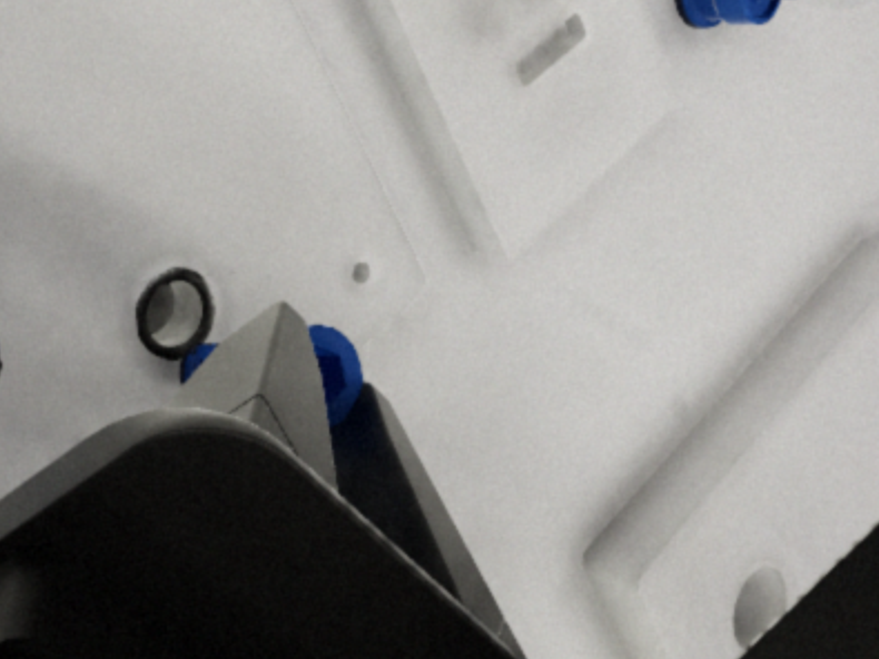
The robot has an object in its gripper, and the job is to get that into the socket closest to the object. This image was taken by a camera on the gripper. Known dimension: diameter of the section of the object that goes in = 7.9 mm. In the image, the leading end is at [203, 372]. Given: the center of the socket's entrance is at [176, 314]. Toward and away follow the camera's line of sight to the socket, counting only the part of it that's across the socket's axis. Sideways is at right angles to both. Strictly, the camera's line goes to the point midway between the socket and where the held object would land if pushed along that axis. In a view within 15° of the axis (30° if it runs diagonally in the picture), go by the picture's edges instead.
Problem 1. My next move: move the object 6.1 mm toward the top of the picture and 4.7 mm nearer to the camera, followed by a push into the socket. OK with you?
No. Swing the object's back end 10° toward the bottom of the picture and 4° further from the camera, pivoting on its leading end. Then make that move, and slide it straight in.
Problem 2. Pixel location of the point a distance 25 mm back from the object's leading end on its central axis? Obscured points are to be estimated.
[308, 376]
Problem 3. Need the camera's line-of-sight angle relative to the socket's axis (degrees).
31°
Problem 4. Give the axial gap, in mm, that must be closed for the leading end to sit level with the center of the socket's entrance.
4.6 mm
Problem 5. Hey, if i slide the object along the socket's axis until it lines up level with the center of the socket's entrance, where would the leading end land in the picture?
[187, 365]
